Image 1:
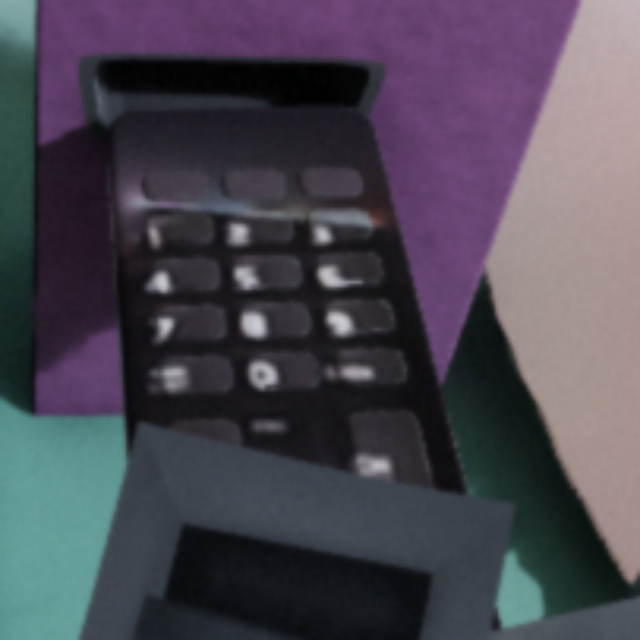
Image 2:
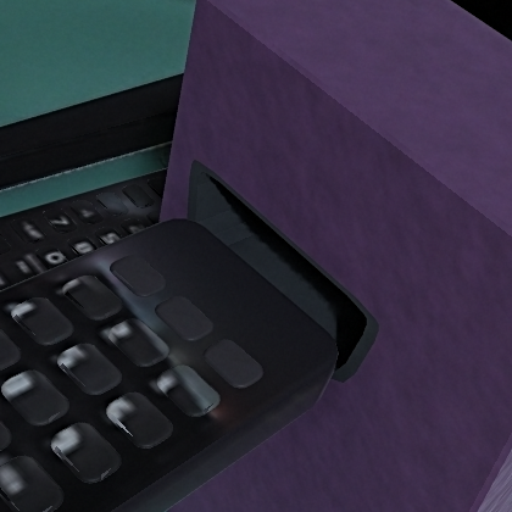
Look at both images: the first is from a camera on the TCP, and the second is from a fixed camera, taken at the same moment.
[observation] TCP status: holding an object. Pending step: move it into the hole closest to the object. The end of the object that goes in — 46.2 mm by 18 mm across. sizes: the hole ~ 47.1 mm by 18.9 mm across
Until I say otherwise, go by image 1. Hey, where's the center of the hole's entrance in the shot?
[229, 102]

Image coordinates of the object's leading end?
[235, 136]

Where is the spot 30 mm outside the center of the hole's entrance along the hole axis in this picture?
[247, 229]

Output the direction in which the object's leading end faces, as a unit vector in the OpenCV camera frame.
[-0.11, -0.74, 0.67]

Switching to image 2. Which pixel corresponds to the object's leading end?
[260, 305]

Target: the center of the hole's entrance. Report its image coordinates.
[271, 274]

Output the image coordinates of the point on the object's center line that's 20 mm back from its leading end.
[173, 353]

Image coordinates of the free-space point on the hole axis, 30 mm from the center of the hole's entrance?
[132, 338]

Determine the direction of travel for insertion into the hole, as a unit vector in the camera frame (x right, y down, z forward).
[0.60, -0.28, 0.75]

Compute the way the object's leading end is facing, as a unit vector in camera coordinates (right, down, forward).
[0.60, -0.33, 0.73]

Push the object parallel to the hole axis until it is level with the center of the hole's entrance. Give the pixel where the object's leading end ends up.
[270, 300]

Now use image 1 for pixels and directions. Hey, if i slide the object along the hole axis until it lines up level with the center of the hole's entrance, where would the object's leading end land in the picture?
[234, 127]

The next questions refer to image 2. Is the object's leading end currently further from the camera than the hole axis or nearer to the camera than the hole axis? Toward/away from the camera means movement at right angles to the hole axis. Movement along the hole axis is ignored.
Further

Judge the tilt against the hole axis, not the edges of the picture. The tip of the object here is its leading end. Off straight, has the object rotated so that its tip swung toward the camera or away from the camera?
Toward the camera

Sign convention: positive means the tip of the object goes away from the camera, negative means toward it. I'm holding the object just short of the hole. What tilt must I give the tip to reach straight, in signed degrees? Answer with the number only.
2

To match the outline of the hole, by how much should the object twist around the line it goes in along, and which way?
Clockwise, 2°.

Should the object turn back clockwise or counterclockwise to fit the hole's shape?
clockwise

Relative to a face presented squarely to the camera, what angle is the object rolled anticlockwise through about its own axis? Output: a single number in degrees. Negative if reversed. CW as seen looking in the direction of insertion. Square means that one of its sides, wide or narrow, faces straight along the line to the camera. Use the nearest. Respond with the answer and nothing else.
33

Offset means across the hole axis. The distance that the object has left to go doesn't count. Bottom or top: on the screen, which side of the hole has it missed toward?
bottom

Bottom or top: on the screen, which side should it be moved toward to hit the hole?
top
